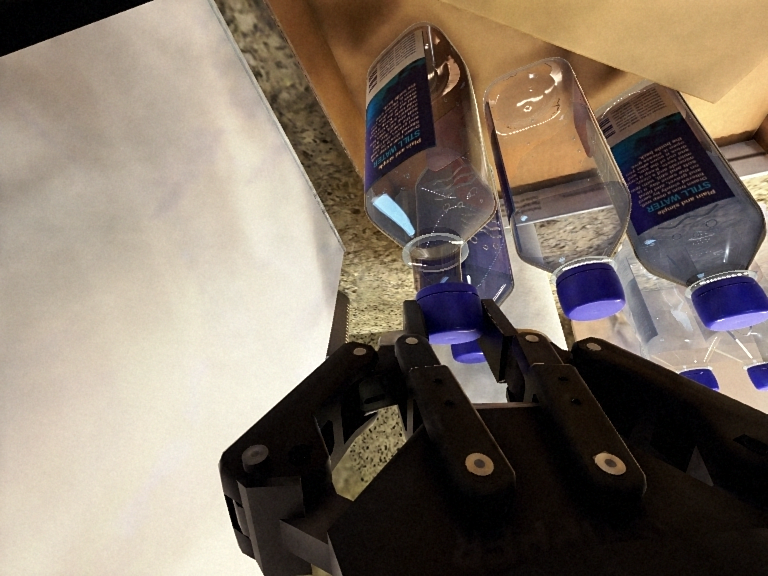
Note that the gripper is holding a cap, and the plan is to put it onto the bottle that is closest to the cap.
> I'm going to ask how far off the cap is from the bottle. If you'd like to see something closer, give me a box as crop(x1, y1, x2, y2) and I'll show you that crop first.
crop(380, 260, 490, 370)
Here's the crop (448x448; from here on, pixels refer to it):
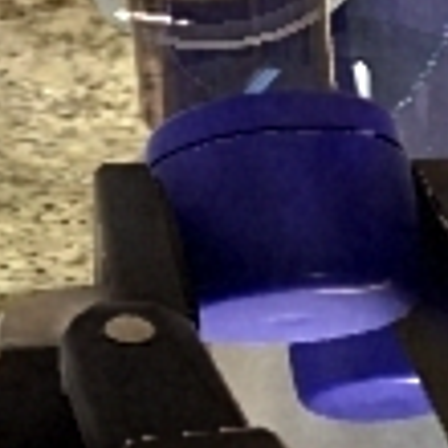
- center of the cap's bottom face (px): (269, 134)
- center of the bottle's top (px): (237, 106)
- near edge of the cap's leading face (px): (265, 88)
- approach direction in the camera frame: [-0.01, -0.87, 0.48]
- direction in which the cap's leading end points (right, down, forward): [-0.03, -0.93, 0.36]
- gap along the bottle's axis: 4.2 mm
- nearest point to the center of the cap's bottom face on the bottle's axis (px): (240, 138)
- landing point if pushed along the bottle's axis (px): (265, 102)
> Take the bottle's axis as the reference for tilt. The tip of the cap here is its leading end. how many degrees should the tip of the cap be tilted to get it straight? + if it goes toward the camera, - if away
-8°
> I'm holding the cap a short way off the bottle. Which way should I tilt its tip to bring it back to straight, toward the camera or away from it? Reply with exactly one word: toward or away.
away
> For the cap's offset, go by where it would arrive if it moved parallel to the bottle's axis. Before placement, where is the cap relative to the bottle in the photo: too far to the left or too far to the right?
It's too far to the right.
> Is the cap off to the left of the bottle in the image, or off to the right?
It's off to the right.
